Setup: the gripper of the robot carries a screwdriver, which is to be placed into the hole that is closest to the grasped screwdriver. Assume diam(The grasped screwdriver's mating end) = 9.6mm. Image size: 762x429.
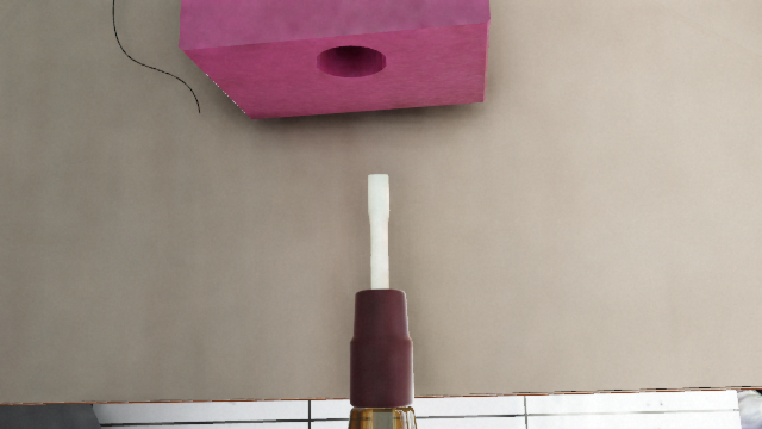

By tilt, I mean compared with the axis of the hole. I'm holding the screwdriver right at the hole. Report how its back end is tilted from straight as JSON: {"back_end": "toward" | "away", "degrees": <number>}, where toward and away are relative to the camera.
{"back_end": "toward", "degrees": 2}
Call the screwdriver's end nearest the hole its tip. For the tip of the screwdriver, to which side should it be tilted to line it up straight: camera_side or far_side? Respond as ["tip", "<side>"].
["tip", "camera_side"]
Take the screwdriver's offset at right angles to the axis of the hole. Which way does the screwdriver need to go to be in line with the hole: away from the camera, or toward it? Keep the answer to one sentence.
It needs to go away from the camera.
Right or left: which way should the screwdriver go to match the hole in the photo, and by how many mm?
Left, 4.9 mm
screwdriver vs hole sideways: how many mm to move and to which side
4.9 mm, left
